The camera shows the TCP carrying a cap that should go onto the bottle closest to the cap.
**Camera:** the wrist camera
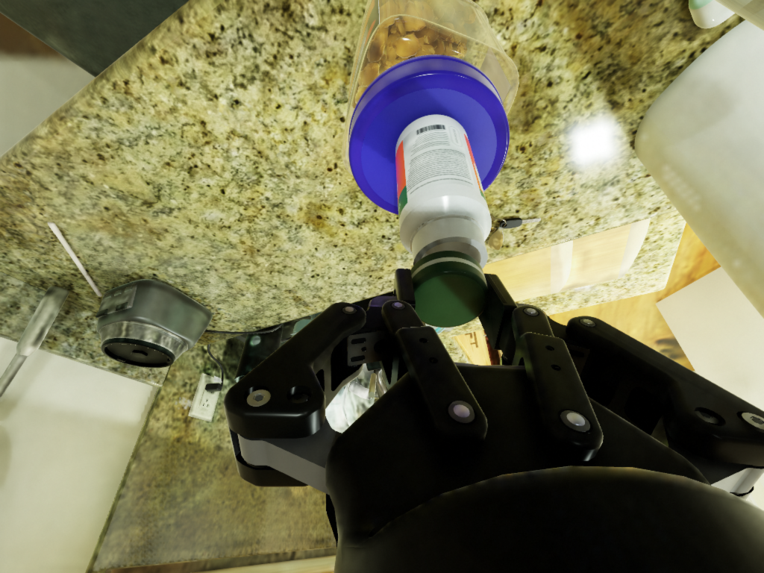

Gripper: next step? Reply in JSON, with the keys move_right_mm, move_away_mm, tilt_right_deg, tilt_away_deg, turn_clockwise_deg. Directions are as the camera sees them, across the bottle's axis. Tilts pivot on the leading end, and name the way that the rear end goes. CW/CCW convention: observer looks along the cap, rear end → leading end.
{"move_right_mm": 3.9, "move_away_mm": -2.9, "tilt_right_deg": 0, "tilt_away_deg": 13, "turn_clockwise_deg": 0}
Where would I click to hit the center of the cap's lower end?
(445, 281)
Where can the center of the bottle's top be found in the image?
(450, 262)
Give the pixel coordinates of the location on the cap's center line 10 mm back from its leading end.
(446, 294)
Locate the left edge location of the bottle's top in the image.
(413, 268)
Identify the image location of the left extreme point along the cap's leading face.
(407, 287)
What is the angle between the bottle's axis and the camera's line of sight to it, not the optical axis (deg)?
51 degrees
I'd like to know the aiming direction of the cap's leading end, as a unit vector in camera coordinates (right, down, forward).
[0.05, -0.66, 0.75]
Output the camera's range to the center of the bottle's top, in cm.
17.5 cm
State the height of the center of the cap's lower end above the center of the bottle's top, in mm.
9 mm
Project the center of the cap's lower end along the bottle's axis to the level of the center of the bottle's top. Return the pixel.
(442, 267)
